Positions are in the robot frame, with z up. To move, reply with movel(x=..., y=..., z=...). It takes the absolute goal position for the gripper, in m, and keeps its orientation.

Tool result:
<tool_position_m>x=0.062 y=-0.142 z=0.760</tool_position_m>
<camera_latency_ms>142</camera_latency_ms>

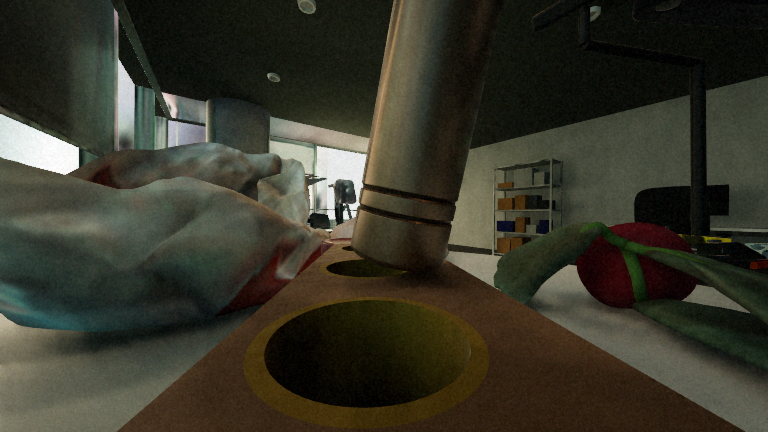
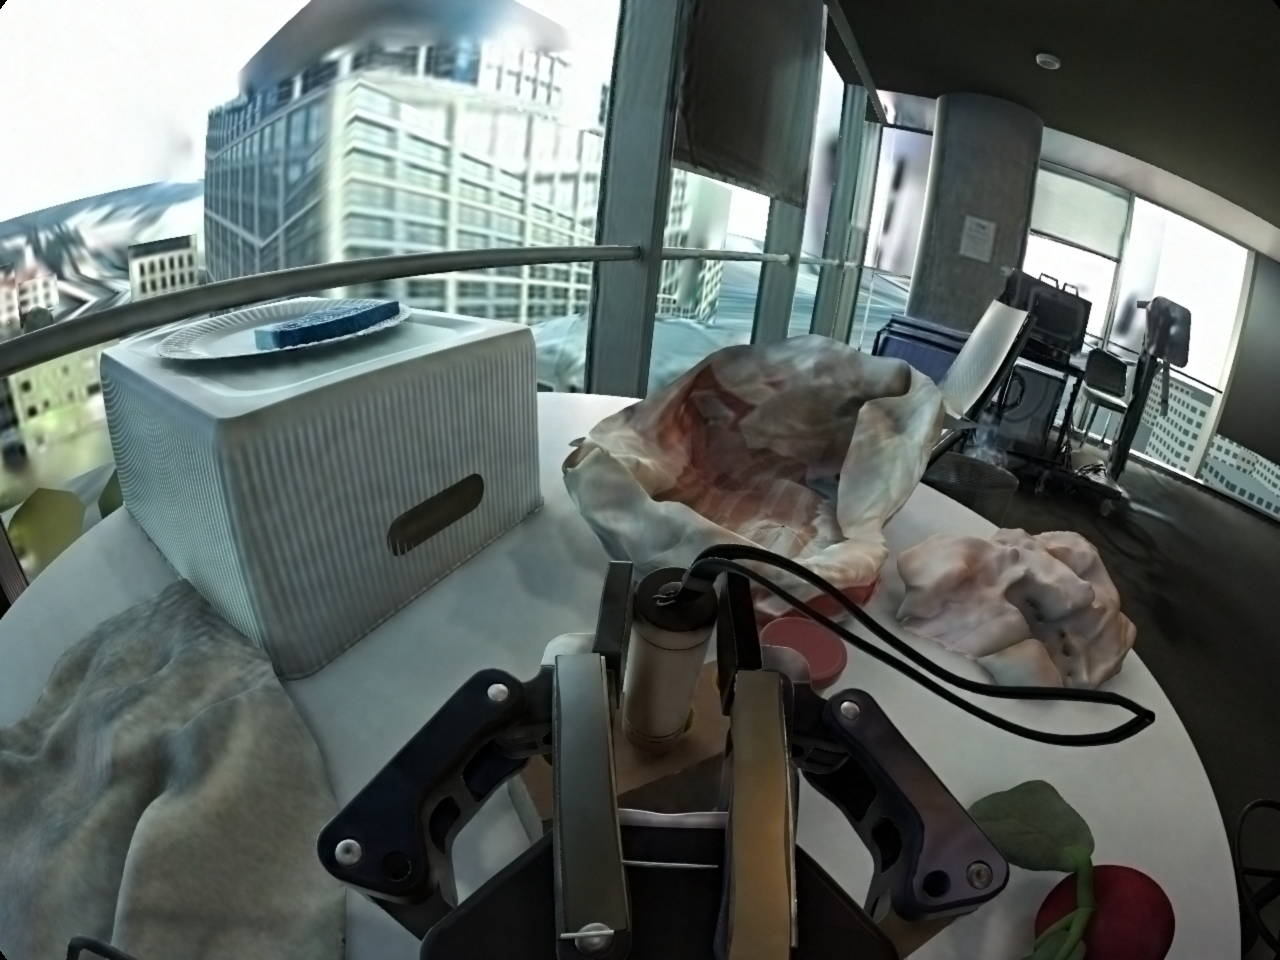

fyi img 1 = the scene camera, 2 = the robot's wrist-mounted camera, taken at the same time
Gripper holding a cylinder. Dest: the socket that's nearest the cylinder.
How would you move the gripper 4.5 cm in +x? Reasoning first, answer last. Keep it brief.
Now at x=0.062 y=-0.142 z=0.760
Move by x=0.045 y=0.000 z=0.000
x: 0.062 + 0.045 = 0.107
y: -0.142 + 0.000 = -0.142
z: 0.760 + 0.000 = 0.760
Final answer: movel(x=0.107, y=-0.142, z=0.760)
